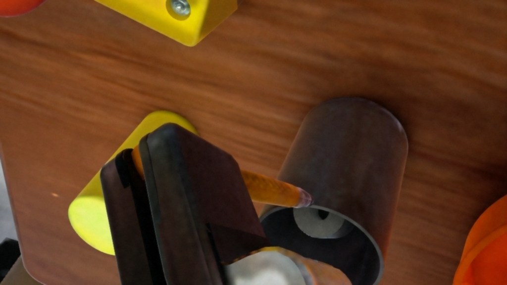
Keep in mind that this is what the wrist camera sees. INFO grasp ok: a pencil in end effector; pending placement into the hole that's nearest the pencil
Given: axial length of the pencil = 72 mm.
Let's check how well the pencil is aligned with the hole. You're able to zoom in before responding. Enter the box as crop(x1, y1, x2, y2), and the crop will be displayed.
crop(230, 120, 390, 280)
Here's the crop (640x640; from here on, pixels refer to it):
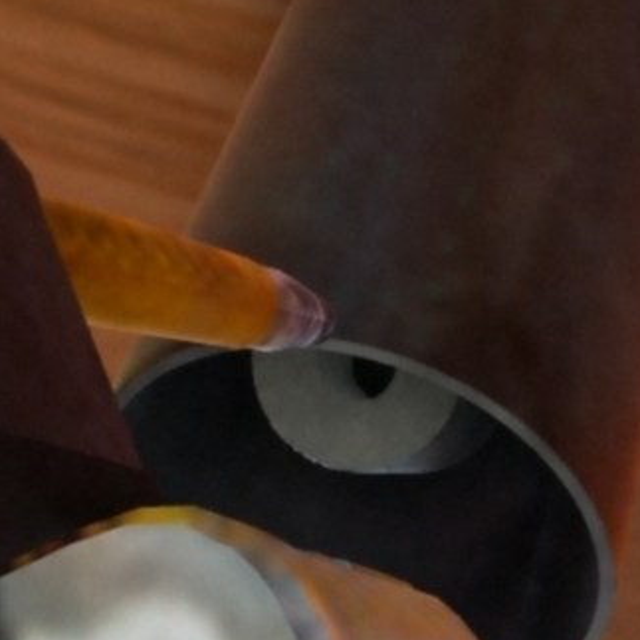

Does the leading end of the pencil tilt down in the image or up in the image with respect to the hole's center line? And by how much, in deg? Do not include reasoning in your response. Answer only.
Down, 1°

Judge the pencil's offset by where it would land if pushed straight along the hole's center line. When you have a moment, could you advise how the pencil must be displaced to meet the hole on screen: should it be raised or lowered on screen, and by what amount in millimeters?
Lowered, 2 mm

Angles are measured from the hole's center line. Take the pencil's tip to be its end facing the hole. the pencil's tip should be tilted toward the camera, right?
no

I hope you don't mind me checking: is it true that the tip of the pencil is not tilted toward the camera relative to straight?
No

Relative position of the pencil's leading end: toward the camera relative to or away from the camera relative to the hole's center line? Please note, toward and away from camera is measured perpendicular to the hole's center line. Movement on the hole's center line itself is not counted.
Toward

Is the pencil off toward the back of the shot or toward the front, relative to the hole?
Toward the front

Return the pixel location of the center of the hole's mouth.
(356, 359)

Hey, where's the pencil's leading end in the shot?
(313, 320)

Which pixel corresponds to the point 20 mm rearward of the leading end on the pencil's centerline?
(188, 291)

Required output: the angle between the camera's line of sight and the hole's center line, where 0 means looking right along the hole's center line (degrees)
16°

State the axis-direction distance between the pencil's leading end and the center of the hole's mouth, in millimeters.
32 mm

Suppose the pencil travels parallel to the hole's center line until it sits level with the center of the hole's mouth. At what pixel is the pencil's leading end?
(430, 345)

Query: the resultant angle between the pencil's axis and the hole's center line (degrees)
5°
